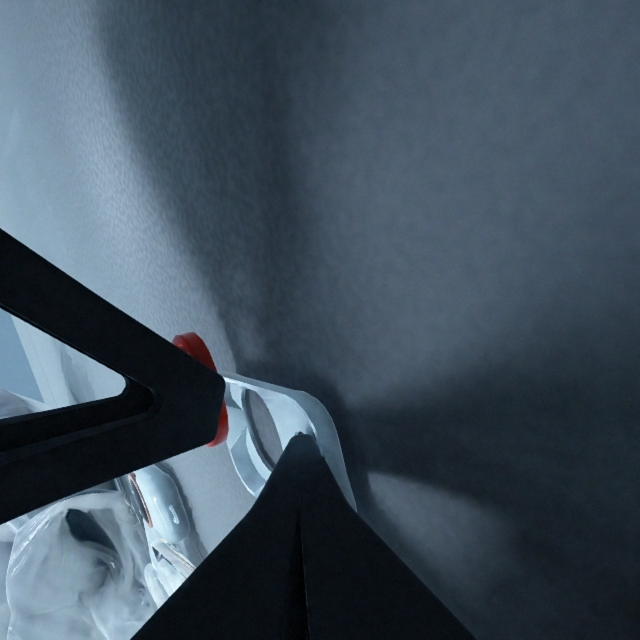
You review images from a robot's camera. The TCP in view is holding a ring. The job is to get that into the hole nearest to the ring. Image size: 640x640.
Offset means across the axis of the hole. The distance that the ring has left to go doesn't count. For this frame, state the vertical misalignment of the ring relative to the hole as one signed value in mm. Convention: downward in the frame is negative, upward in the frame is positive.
+20.7 mm
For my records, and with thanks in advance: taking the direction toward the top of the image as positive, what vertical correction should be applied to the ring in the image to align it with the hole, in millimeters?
-20.7 mm
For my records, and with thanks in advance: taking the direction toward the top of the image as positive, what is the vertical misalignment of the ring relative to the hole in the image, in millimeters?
+20.7 mm
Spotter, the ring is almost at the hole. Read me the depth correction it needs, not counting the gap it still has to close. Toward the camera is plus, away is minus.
+4.4 mm
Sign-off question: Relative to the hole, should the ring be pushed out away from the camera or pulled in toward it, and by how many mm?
In toward the camera, 4.4 mm
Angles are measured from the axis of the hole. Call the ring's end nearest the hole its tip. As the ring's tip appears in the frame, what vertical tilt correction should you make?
Tip tilted up
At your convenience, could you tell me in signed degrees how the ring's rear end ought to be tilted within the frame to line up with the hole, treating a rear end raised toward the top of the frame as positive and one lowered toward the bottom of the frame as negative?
-4°
